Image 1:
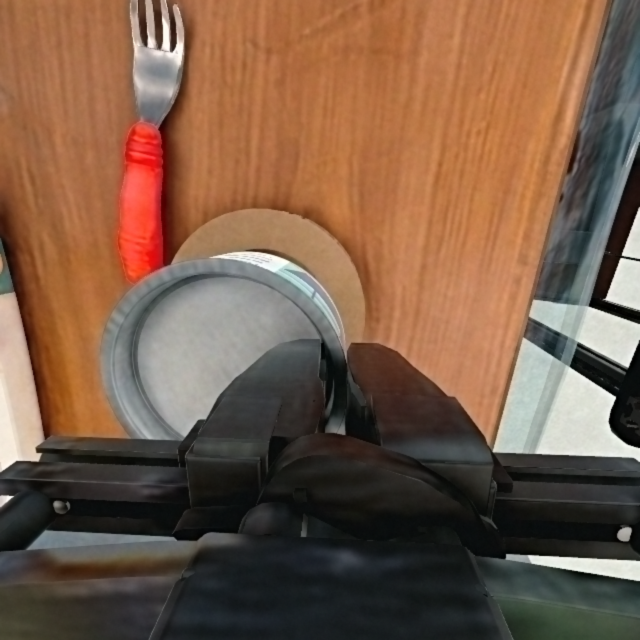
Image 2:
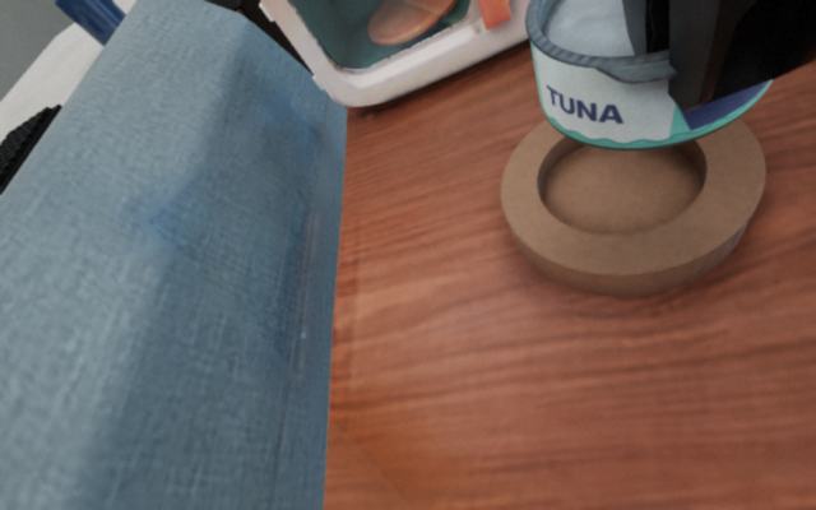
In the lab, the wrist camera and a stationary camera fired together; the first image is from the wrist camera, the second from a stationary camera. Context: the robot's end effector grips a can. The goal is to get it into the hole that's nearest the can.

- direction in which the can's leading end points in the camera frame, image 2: [0.41, 0.47, 0.78]
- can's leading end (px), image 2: [644, 76]
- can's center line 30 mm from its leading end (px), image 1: [224, 383]
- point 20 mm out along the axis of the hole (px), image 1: [252, 327]
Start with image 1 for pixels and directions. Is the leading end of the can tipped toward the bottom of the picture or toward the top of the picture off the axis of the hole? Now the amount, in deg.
0°
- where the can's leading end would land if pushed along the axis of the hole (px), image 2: [636, 182]
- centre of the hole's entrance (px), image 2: [614, 171]
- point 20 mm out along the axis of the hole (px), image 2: [614, 141]
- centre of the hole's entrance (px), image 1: [262, 315]
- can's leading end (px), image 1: [252, 344]
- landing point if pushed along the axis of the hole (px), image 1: [281, 306]
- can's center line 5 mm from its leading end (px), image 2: [645, 63]
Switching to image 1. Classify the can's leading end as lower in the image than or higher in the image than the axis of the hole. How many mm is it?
higher, 5 mm
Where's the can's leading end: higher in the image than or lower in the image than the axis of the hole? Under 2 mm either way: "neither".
higher
